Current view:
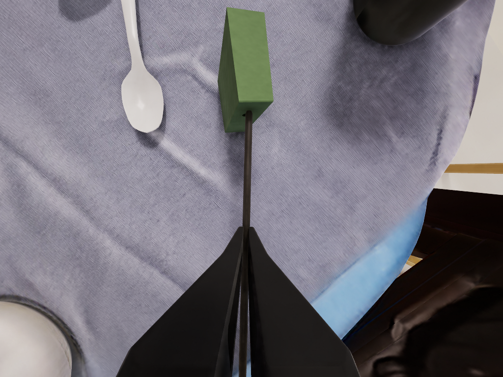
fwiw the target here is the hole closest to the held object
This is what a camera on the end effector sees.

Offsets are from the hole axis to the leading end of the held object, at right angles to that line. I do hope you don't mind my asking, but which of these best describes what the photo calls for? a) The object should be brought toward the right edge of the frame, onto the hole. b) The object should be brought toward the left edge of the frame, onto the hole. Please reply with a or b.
b
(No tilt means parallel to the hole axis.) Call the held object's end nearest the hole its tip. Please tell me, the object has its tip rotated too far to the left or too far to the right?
Too far to the right.
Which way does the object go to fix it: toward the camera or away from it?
Away from the camera, 8.0 mm.
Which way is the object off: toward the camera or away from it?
Toward the camera, 8.0 mm.
